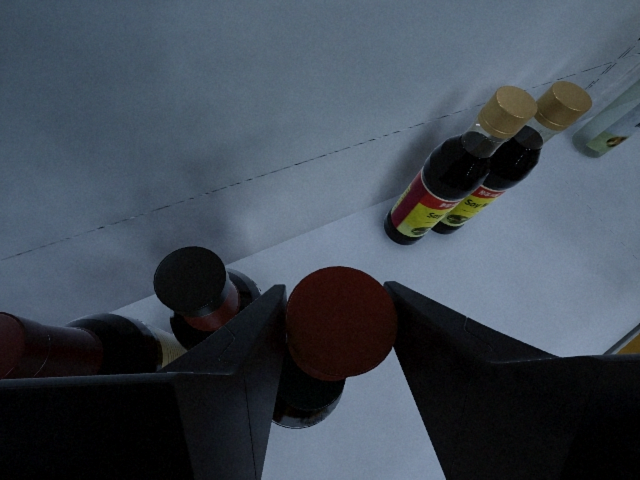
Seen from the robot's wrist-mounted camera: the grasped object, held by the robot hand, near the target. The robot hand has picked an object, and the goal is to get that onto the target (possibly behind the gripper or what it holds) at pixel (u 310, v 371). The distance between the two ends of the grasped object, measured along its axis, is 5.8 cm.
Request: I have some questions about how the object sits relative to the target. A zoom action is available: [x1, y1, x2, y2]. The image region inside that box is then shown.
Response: [220, 220, 430, 430]
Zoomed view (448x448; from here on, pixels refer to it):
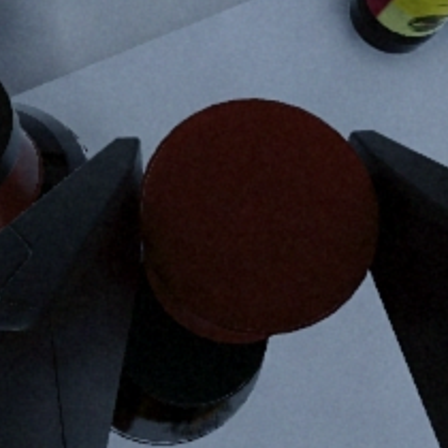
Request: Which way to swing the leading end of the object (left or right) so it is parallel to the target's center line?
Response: left
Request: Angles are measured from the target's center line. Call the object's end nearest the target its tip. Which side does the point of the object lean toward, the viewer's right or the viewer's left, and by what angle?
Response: The viewer's right, 6°
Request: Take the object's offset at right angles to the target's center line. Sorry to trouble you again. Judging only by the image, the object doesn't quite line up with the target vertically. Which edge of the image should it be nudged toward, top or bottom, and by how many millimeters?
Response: Bottom, 14.7 mm
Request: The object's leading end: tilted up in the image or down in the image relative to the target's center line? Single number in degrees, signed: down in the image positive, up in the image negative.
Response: -2
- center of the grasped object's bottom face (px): [233, 248]
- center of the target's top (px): [192, 323]
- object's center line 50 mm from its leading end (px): [259, 219]
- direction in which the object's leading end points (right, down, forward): [-0.04, 0.38, 0.92]
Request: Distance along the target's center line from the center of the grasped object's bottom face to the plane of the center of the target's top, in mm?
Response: Hard to tell from nearly end-on: probably 0 to 9 mm. A look from the side would settle it.
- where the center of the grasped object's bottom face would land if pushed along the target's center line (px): [229, 251]
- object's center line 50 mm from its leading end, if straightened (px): [291, 205]
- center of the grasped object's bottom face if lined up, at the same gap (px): [195, 322]
